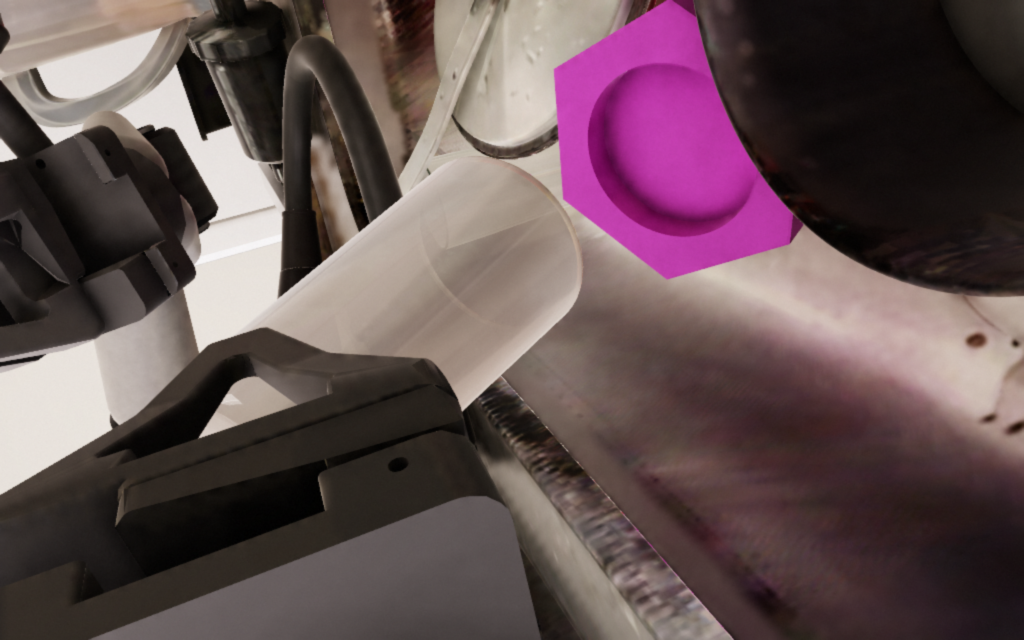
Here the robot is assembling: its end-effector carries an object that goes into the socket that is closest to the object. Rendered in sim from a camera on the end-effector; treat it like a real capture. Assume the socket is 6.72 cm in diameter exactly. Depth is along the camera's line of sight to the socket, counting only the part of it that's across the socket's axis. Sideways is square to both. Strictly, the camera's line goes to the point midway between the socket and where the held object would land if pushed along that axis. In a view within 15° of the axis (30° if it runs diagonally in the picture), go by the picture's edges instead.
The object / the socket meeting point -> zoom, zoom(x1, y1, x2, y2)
zoom(350, 0, 910, 560)
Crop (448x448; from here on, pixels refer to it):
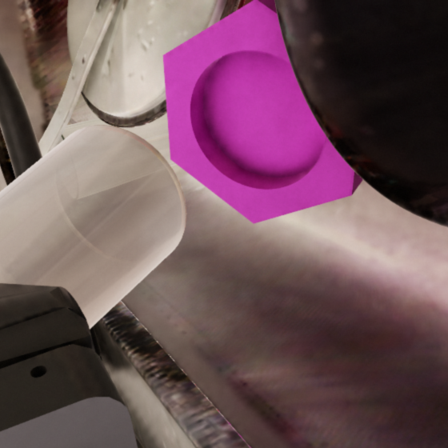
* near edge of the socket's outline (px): (307, 80)
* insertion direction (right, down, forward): [0.56, -0.52, 0.65]
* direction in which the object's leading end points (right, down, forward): [0.48, -0.51, 0.71]
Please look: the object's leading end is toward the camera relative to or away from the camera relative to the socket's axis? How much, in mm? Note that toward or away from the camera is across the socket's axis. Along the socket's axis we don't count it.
away, 19.9 mm
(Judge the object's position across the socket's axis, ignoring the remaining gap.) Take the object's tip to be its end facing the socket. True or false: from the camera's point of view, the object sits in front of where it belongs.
False
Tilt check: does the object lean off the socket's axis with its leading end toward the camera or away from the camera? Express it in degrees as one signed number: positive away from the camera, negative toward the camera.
+5.1
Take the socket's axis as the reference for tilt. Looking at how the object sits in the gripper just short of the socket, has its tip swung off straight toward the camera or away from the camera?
Its tip has swung 5.1° away from the camera.
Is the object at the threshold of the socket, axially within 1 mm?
no
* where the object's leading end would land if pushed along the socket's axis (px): (208, 124)
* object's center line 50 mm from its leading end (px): (45, 261)
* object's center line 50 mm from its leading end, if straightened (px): (36, 262)
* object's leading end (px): (117, 197)
